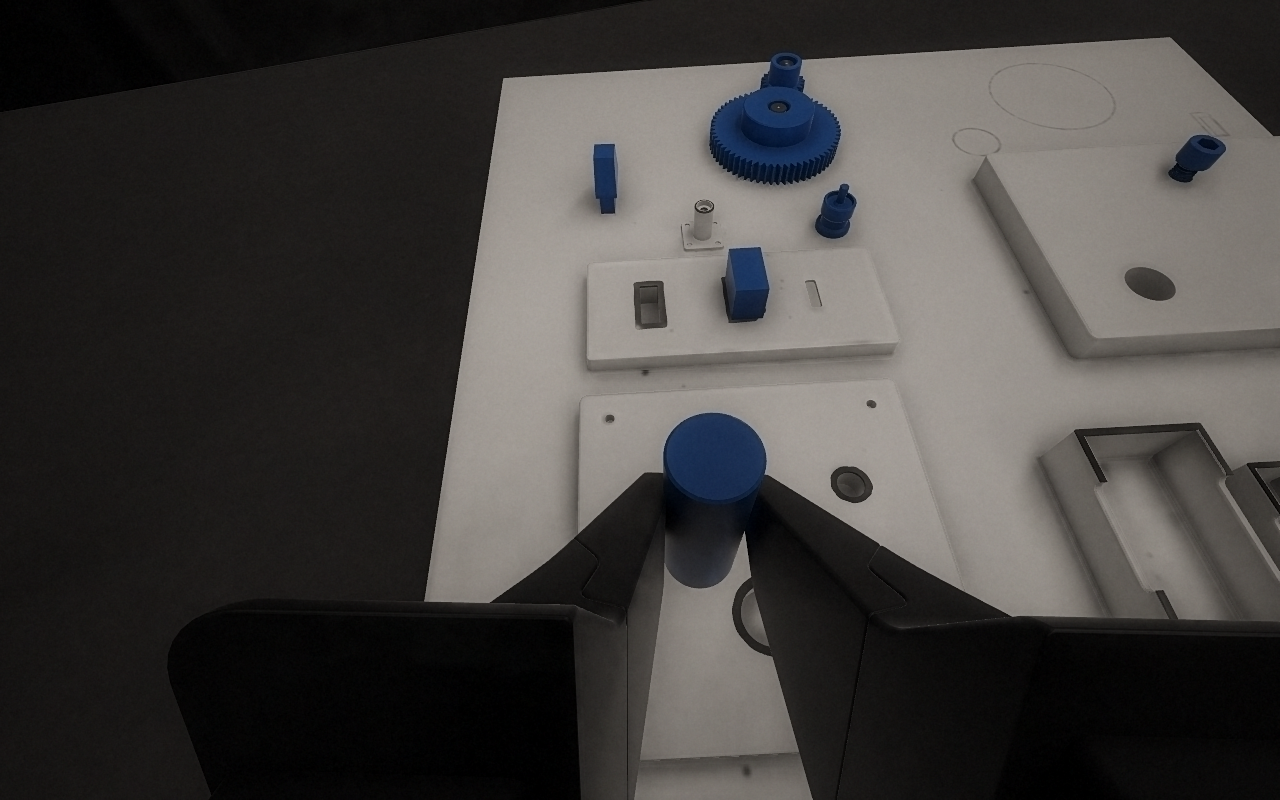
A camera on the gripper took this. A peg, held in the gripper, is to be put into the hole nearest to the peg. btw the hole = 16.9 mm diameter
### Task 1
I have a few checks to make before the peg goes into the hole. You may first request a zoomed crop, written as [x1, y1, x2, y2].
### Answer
[500, 410, 850, 760]
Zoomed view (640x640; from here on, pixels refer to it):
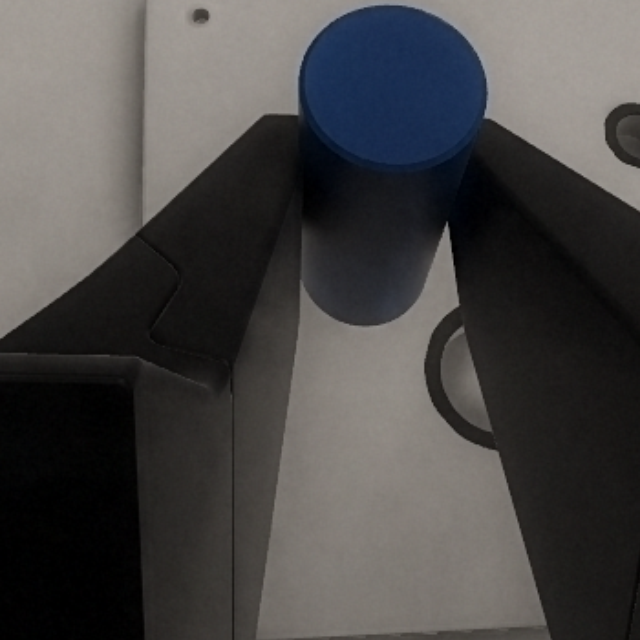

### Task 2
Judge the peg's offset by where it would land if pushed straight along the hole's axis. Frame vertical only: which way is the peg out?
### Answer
Toward the top

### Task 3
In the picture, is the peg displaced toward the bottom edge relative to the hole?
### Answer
No

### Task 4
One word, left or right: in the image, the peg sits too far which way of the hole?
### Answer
left

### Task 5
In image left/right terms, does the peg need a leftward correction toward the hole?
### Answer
No
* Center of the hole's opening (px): x=496, y=373
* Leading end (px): x=362, y=262
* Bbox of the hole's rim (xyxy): [440, 317, 552, 432]
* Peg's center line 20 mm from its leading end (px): x=371, y=205
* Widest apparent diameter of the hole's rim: 121 px
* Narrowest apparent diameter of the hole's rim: 107 px
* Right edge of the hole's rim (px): x=552, y=373
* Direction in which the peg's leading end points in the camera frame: [0.04, 0.54, 0.84]
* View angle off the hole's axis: 15 deg

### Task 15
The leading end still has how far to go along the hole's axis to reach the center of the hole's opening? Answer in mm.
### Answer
Can't tell exactly from nearly end-on: about 31 to 49 mm. A side view would help.
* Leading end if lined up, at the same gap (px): x=547, y=307
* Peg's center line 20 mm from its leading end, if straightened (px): x=371, y=208
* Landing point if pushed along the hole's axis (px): x=350, y=335
